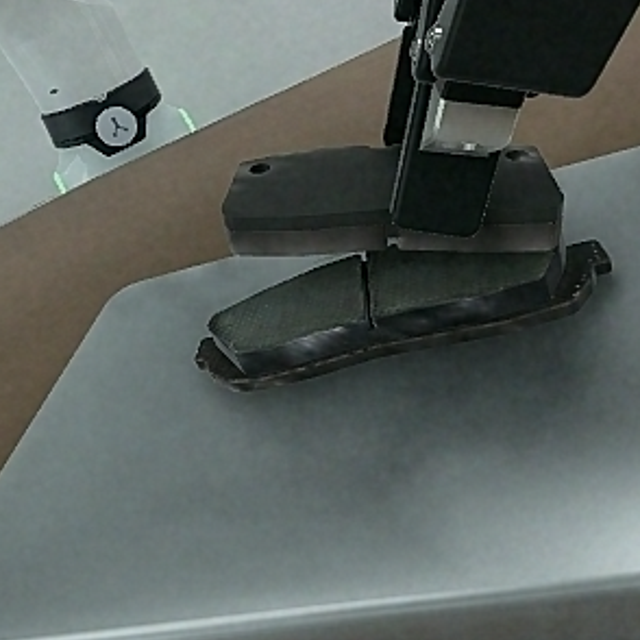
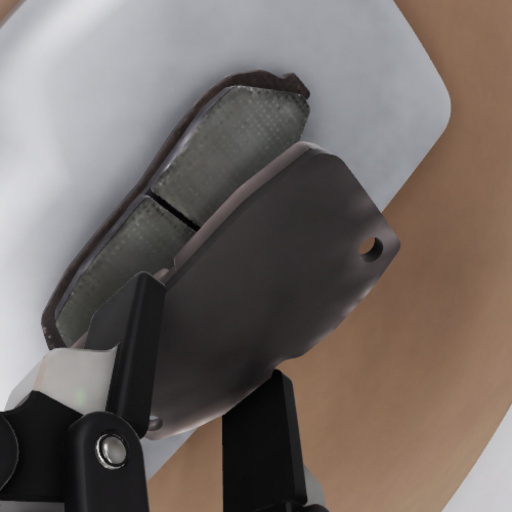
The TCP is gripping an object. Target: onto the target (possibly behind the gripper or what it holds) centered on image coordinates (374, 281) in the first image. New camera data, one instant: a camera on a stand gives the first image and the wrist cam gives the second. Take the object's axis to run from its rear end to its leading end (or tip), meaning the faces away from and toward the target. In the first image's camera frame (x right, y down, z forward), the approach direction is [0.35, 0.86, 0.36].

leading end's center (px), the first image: (385, 228)
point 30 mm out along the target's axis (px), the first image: (340, 189)
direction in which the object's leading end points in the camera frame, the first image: [0.13, 0.88, 0.45]
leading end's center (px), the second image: (202, 283)
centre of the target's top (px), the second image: (188, 234)
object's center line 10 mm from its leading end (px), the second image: (207, 304)
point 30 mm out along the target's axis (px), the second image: (229, 270)
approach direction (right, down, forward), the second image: [-0.34, -0.41, 0.84]
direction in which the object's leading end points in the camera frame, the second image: [-0.15, -0.55, 0.82]
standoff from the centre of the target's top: 11.5 mm
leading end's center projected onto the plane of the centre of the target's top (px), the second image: (189, 268)
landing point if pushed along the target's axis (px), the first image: (397, 261)

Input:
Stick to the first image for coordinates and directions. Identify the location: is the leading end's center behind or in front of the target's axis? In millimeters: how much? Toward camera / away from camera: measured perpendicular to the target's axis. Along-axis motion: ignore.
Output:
5.7 mm behind

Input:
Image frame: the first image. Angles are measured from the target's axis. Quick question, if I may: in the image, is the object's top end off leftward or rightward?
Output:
It is off 13° rightward.

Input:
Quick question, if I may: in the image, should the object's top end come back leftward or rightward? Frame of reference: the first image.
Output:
It should come back 13° leftward.

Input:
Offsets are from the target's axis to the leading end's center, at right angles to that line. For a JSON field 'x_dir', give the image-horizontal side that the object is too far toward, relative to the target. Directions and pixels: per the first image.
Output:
right

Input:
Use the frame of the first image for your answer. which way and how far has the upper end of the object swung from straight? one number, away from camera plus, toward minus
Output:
-5°

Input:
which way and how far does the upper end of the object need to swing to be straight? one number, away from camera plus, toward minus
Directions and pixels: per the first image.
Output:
+5°

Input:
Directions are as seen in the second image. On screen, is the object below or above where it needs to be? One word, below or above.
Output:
below

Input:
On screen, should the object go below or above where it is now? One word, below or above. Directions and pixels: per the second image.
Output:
above
